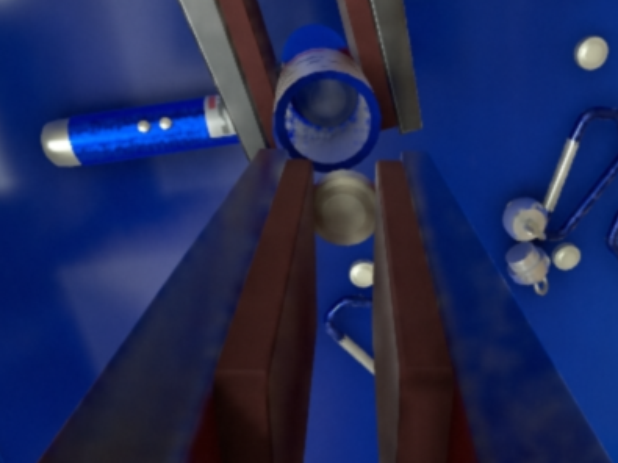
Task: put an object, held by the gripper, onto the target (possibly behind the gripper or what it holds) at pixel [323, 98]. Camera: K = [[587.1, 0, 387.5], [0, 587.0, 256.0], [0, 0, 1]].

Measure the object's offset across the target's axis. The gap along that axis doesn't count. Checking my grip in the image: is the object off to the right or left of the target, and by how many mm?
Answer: Right, 1.9 mm
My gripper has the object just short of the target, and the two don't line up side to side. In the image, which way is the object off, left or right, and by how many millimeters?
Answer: Right, 1.9 mm
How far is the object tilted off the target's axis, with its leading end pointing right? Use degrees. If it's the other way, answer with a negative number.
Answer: 5
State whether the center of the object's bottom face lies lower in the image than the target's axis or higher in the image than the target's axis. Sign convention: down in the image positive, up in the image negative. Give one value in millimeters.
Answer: 9.4
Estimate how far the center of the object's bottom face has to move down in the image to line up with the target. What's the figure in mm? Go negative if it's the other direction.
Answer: -9.4
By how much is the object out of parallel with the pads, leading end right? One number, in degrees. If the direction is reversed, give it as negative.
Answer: 1
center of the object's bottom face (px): x=345, y=203
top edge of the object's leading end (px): x=343, y=168
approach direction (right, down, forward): [-0.12, -0.44, 0.89]
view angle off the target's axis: 12 degrees
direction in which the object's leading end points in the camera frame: [-0.04, -0.44, 0.90]
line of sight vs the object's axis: 21 degrees
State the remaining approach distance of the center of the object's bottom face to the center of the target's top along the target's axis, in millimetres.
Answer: Unclear from nearly end-on: roughly 11 to 22 mm. A side view would help.
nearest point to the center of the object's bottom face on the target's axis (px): x=326, y=128
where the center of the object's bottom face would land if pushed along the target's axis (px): x=338, y=161
